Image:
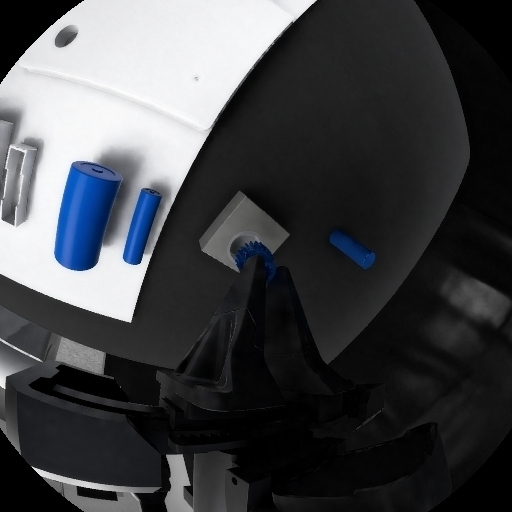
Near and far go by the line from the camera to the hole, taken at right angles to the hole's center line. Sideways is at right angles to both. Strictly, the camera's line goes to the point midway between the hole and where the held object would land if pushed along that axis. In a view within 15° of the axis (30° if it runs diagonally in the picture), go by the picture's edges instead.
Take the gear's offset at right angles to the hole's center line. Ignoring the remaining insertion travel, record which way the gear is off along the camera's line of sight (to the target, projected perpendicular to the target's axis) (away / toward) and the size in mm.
Toward, 5 mm
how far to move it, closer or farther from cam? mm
farther, 5 mm
